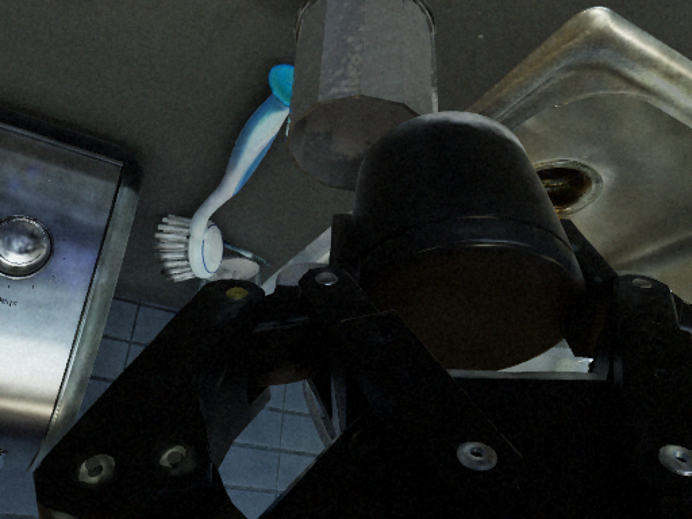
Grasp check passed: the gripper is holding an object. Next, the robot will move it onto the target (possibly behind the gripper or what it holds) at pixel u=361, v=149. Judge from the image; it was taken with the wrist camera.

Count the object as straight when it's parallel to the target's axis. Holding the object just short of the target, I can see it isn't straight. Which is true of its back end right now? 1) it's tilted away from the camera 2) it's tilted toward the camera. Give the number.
2
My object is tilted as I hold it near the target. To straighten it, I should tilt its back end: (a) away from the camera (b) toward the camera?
a
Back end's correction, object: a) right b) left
b
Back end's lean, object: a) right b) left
a
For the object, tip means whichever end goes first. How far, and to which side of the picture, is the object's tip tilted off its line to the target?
3° to the left
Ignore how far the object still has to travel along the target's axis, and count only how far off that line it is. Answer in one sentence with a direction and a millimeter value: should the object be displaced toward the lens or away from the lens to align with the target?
It should be displaced 3.5 mm away from the lens.
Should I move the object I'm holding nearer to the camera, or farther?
I should move it farther.
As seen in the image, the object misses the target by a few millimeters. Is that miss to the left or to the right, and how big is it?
To the right, 24.8 mm
